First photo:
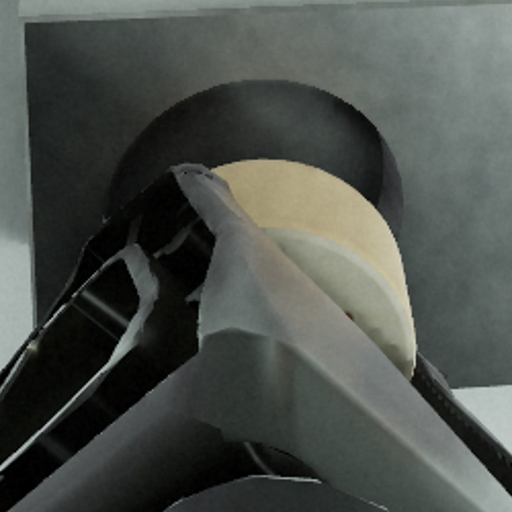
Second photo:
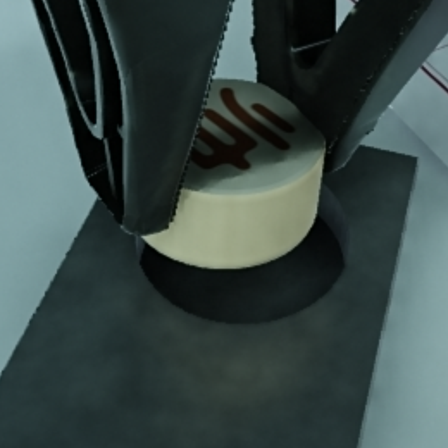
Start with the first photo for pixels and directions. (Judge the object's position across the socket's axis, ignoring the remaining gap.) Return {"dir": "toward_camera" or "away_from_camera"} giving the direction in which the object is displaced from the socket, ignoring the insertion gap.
{"dir": "away_from_camera"}

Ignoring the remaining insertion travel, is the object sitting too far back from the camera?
Yes.

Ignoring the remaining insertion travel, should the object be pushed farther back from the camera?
No.

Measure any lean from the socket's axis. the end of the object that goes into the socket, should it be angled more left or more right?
left

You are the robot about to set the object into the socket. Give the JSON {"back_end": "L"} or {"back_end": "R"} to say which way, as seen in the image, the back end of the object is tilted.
{"back_end": "L"}
